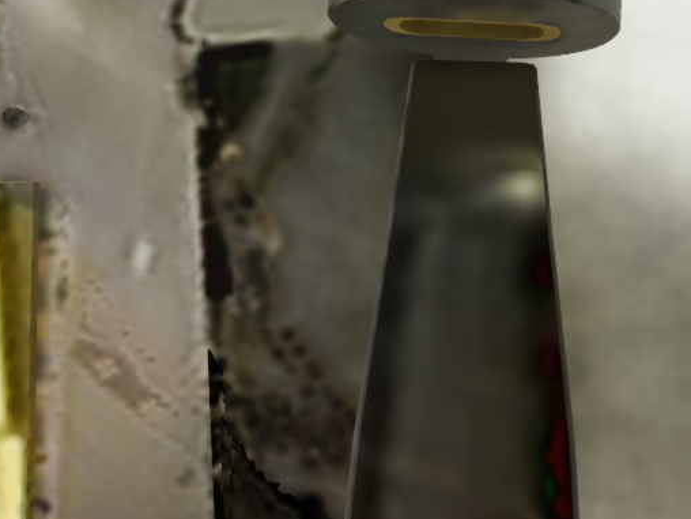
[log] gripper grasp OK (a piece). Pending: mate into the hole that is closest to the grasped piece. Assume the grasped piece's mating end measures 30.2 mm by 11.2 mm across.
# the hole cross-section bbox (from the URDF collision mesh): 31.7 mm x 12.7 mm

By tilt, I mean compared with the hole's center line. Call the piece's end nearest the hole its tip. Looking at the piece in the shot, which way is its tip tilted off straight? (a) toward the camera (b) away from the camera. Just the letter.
b
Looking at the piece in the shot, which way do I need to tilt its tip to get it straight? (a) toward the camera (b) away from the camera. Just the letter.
a
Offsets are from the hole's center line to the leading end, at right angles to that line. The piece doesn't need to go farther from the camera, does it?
No, it doesn't.
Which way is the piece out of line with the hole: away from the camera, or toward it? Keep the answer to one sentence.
It is out of line away from the camera.
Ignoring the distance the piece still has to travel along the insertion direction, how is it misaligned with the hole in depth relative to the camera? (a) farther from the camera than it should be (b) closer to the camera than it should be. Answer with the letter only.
a
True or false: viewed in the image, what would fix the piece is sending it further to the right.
False
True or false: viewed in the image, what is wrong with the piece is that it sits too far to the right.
True
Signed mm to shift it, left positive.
1.0 mm
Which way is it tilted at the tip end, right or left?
left
